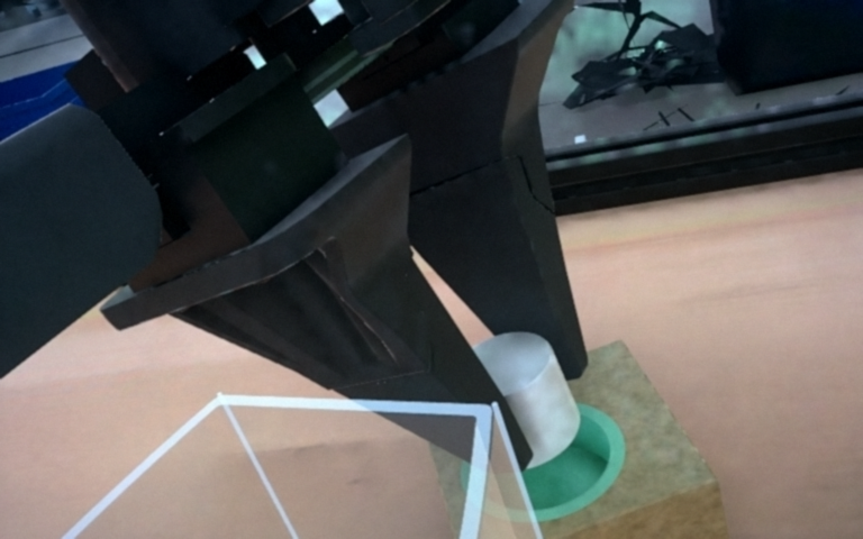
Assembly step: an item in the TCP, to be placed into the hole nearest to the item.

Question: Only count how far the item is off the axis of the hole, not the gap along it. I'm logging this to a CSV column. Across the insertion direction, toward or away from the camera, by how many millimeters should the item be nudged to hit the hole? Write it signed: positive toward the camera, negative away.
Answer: 4.5
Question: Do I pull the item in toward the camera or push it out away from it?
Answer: Pull it in toward the camera, 4.5 mm.
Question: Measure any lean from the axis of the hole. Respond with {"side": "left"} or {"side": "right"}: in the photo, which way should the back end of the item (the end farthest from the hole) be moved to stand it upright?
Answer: {"side": "right"}
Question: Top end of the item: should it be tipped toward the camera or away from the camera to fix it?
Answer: toward
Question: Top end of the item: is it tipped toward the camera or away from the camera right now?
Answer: away
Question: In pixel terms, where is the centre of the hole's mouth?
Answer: [541, 457]
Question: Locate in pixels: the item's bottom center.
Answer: [527, 431]
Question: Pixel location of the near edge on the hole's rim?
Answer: [556, 506]
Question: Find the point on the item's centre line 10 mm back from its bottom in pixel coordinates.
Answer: [511, 395]
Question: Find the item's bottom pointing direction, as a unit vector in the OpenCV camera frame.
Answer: [0.36, 0.82, 0.44]
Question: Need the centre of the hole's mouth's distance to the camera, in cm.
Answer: 19.8 cm
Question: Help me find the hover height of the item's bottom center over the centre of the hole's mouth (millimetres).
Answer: 3.9 mm
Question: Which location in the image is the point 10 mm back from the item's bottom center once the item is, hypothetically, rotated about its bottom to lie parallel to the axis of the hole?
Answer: [515, 395]
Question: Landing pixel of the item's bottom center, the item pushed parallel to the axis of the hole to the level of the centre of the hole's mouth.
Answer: [531, 445]
